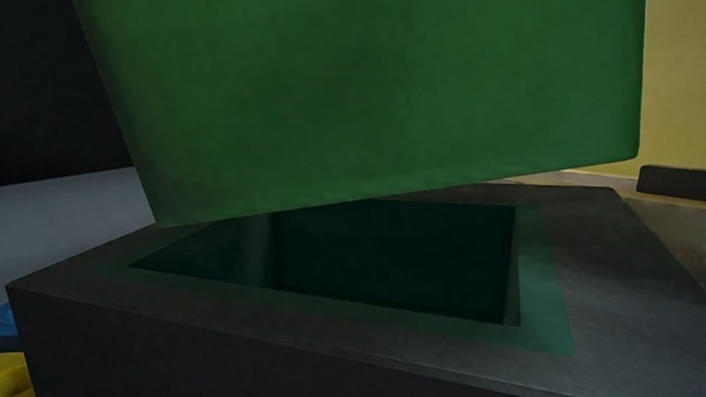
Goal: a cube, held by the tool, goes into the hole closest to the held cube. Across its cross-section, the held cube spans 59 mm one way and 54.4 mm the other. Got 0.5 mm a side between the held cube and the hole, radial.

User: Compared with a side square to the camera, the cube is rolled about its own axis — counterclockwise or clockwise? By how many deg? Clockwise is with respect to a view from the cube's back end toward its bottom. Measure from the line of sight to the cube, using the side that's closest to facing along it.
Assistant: Clockwise, 7 degrees
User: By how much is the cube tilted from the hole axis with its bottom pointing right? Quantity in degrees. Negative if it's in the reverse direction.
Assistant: 10
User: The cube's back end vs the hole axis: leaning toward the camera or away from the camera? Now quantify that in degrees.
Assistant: Toward, 5 degrees
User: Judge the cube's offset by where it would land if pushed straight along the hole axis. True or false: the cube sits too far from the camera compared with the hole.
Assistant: False
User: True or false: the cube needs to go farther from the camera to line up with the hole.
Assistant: True
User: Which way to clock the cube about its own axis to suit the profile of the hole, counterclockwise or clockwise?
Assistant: Clockwise
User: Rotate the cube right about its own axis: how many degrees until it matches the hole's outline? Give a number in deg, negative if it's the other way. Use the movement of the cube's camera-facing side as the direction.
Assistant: -9
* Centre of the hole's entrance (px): [343, 232]
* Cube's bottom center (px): [373, 149]
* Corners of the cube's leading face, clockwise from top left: [155, 230], [266, 144], [526, 92], [643, 161]
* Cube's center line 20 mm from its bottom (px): [352, 29]
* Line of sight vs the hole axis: 72 degrees
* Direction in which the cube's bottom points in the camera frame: [0.24, 0.90, 0.35]
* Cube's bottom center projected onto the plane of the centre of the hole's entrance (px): [373, 235]
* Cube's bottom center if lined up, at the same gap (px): [342, 149]
